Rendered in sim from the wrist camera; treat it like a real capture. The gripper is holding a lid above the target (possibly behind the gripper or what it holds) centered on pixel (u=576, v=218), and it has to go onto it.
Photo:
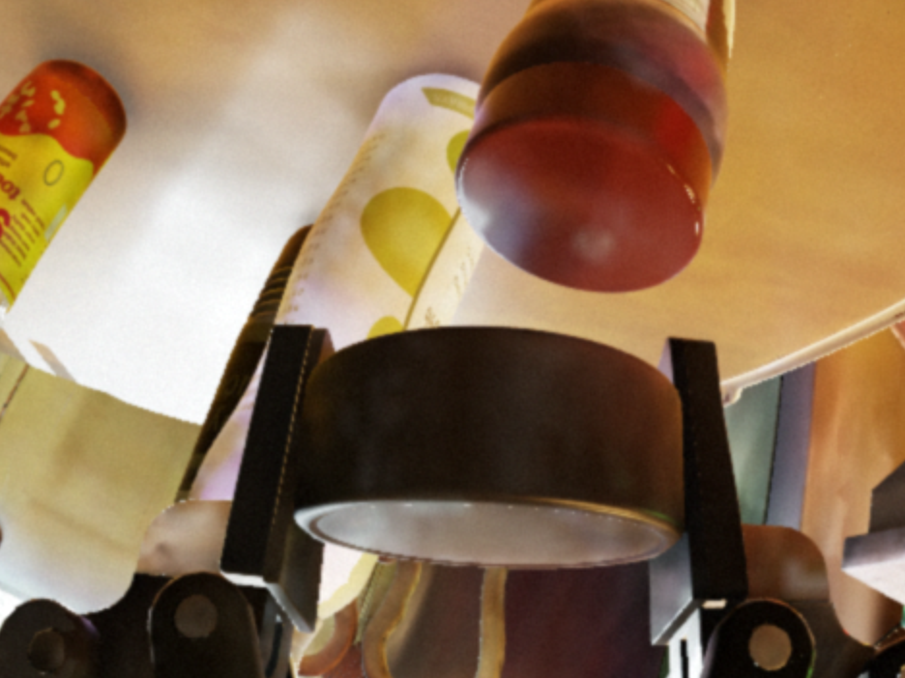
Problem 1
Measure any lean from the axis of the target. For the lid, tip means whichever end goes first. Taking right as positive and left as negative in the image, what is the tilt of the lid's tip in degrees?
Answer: -14°

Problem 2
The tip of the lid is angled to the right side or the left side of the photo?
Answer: It is angled to the left side.

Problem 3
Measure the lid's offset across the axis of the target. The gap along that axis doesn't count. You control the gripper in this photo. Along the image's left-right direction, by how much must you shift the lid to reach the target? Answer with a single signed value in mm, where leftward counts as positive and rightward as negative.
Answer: -4 mm

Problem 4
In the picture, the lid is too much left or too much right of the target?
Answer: Too much left

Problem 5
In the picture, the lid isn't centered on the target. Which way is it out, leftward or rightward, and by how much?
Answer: Leftward, 4 mm

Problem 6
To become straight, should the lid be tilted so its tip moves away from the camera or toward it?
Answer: It should be tilted so its tip moves away from the camera.

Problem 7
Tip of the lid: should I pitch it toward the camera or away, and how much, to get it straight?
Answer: Away, 5°

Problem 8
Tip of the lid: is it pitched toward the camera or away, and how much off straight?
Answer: Toward, 5°
